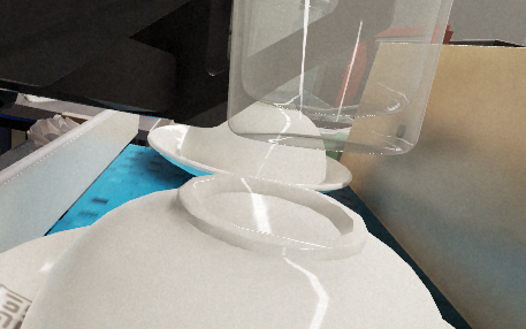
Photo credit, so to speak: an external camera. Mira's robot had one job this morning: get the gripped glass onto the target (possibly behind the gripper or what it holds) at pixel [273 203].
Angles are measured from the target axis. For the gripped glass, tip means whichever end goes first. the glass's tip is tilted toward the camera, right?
yes
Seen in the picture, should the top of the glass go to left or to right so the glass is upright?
right
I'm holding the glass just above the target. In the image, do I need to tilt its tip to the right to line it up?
No
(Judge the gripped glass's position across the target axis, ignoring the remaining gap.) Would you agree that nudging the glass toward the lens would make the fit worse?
Yes
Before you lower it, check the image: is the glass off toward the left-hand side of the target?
No
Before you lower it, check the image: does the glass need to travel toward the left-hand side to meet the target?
Yes
